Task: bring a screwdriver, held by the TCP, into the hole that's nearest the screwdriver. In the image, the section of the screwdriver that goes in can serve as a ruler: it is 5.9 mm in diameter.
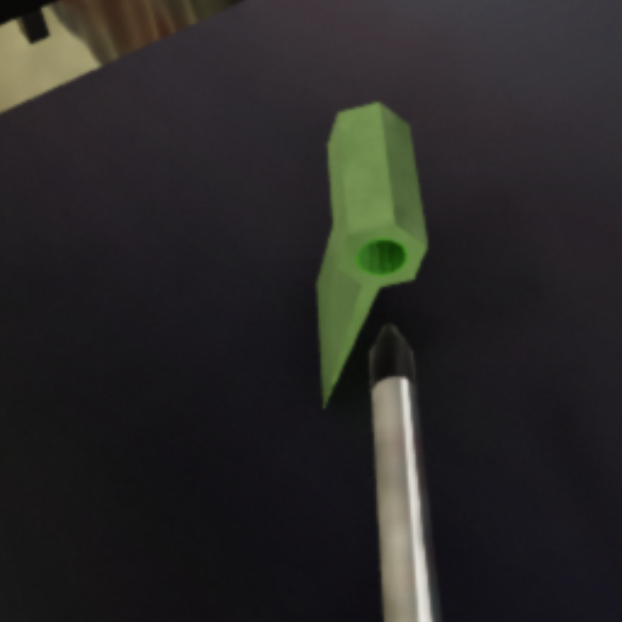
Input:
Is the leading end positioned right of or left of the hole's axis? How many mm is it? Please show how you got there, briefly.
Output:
Leading end at (388, 328), hole at (381, 257)
Gap along the axis ≈ 19.8 mm
Pushed straight in, it lands at (378, 231)
Its miss has a component of 1.0 px left
Scale that way ≈ 6.51 px/mm
Offset = 1.0 / 6.51 = 0.2 mm
Answer: left, 0.2 mm

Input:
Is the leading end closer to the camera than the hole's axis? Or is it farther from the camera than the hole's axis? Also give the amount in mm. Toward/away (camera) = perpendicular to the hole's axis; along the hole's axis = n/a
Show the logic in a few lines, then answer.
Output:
Leading end at (388, 328), hole at (381, 257)
Gap along the axis ≈ 19.8 mm
Pushed straight in, it lands at (378, 231)
Its miss has a component of 26.5 px closer to the camera
Scale that way ≈ 4.7 px/mm
Offset = 26.5 / 4.7 = 5.6 mm
Answer: closer, 5.6 mm

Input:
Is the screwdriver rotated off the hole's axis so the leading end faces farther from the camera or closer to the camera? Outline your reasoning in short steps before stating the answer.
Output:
If it were straight, the screwdriver would be seen about 48° from end-on
It's seen about 32° from end-on
Its back end leans 48 - 32 = 16° closer to the camera, so its leading end points farther from the camera
Answer: farther
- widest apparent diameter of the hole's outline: 47 px
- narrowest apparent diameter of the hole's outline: 34 px
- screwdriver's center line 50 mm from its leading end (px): (409, 591)
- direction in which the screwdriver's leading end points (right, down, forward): [0.00, -0.41, 0.91]
